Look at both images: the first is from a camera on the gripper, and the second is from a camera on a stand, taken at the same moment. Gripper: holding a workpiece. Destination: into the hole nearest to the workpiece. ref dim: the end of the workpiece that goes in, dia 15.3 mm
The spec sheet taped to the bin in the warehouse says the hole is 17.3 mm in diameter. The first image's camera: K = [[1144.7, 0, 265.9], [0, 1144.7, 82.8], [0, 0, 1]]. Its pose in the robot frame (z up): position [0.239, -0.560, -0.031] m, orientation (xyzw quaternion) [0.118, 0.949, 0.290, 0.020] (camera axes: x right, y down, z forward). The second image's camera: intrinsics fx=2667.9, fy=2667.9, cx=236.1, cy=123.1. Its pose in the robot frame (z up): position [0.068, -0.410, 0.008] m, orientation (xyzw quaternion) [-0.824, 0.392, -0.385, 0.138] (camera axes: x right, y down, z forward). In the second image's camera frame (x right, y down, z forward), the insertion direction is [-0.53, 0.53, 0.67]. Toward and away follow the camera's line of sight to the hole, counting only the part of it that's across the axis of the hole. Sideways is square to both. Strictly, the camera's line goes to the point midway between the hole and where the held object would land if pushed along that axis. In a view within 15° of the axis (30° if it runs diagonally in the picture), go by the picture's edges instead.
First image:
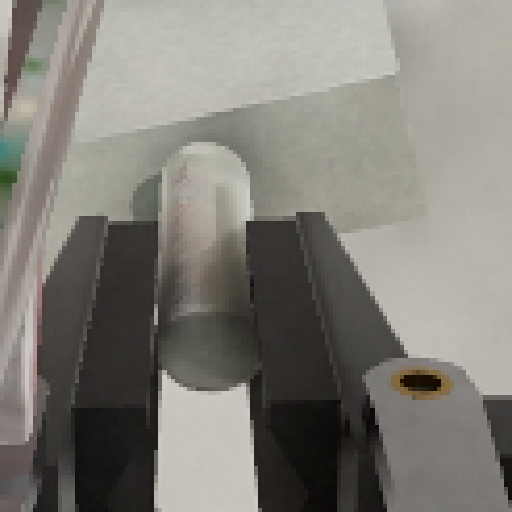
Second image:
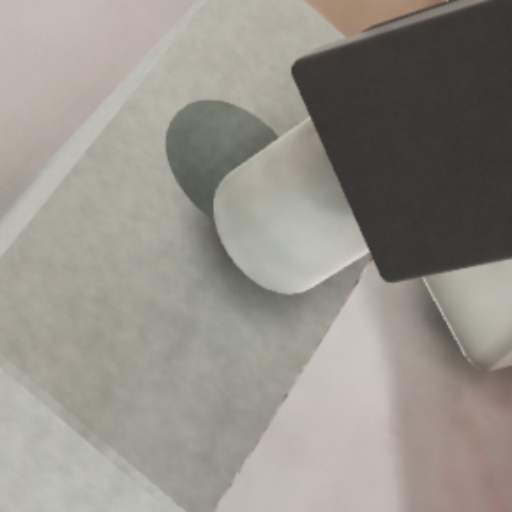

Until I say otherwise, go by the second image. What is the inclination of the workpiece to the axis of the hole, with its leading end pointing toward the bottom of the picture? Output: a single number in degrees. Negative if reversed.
-6.9

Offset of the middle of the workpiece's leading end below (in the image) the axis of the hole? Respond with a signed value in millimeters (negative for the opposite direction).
7

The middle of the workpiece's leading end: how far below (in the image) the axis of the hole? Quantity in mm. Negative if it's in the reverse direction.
7

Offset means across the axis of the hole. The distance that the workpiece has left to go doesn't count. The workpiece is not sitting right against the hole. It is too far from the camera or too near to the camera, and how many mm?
Too near to the camera, by 6 mm.

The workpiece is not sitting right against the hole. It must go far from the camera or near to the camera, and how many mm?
Far from the camera, by 6 mm.
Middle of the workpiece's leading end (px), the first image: [205, 175]
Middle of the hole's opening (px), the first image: [180, 207]
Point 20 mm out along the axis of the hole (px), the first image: [176, 286]
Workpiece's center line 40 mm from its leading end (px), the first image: [203, 322]
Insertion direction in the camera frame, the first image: [-0.03, -0.56, 0.83]
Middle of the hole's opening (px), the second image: [234, 166]
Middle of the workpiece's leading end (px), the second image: [261, 235]
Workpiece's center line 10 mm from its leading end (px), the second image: [319, 197]
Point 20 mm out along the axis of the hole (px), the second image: [335, 66]
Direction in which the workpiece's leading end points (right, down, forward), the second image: [-0.59, 0.43, 0.68]
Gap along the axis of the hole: 1 mm
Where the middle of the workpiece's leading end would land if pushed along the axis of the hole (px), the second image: [256, 240]
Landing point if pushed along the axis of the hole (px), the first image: [205, 171]

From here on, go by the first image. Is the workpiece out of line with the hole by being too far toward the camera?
Yes

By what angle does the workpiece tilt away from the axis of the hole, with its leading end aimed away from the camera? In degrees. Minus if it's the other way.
7.0

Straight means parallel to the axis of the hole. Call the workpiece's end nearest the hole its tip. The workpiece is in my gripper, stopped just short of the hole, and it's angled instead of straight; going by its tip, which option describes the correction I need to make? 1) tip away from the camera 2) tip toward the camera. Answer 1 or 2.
2
